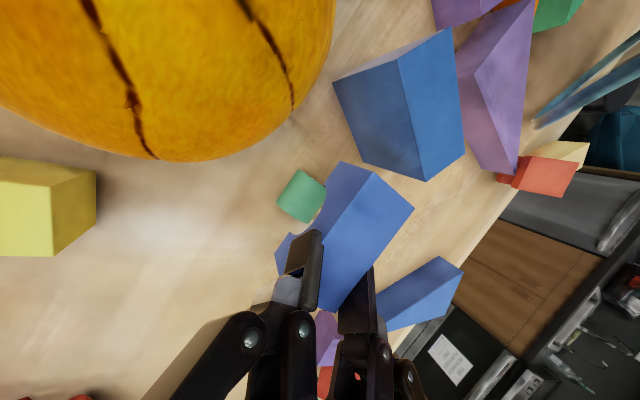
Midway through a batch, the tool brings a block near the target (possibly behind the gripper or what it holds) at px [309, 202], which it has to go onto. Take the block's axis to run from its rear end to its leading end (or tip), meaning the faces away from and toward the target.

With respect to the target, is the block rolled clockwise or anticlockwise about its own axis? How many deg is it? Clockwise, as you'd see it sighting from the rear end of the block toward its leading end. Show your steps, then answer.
Across its leading end, its midline runs from (295, 263) to (359, 175)
Matched to the target, that would run from (295, 263) to (358, 175)
So it's rolled about 1° clockwise
So: Clockwise, 1°

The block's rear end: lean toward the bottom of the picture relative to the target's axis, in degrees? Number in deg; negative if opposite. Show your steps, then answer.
Leading end at (326, 220)
30 mm back along its center line: (345, 242)
If it were straight, that would be at (348, 243)
The difference has a component of 1.4 px toward the top of the picture
At about 1.54 px/mm, that's 1.4 / 1.54 = 0.9 mm
Its rear end leans asin(0.9 / 30) = 2° that way, so its leading end points toward the bottom of the picture
So: -2
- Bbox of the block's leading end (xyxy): [273, 159, 376, 272]
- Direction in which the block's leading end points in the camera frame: [-0.33, -0.31, 0.89]
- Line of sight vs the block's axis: 32°
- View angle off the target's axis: 29°
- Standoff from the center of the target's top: 34.4 mm
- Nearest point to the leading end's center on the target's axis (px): (326, 220)
